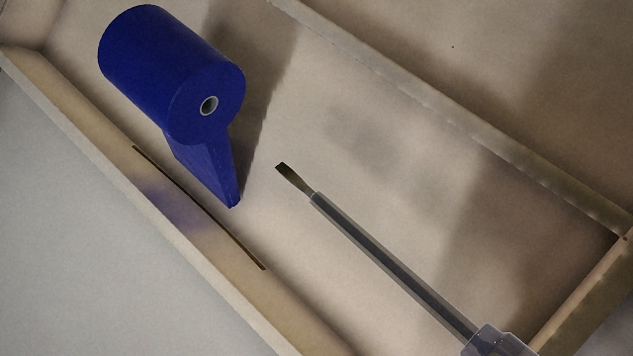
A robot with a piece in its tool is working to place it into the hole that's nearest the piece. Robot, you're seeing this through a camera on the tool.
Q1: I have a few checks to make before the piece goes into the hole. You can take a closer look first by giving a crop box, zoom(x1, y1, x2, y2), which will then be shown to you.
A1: zoom(170, 40, 380, 250)
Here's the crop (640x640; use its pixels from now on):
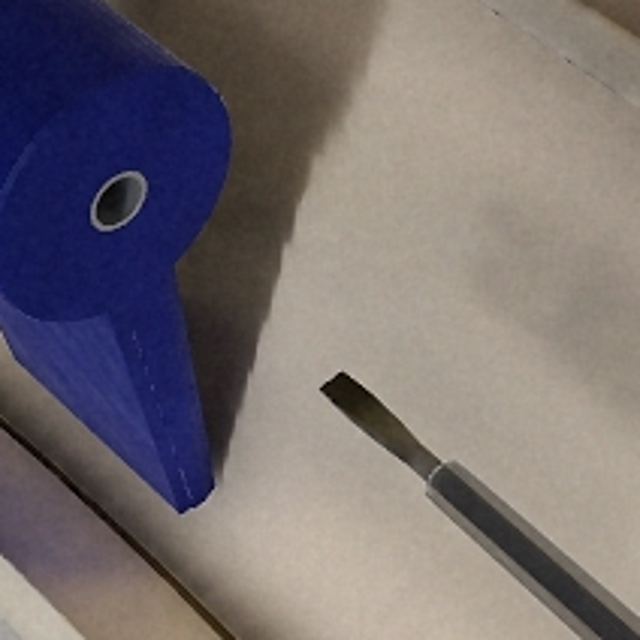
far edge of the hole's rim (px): (132, 212)
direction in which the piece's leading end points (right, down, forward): [-0.69, -0.60, 0.42]
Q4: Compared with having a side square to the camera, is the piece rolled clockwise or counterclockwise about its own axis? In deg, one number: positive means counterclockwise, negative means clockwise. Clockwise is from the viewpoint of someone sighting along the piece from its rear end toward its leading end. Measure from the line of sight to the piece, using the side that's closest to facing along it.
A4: -22
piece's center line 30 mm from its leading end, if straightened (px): (577, 588)
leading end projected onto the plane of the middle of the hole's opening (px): (152, 230)
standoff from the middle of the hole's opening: 25.2 mm
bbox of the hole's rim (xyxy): [95, 176, 141, 225]
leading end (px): (331, 380)
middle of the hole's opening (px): (119, 201)
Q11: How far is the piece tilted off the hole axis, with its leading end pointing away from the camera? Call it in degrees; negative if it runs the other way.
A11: 2
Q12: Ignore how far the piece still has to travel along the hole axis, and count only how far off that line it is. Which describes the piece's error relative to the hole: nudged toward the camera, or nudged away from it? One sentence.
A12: It's nudged away from the camera.
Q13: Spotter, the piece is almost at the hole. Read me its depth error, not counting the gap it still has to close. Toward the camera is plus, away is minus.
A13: -7.0 mm
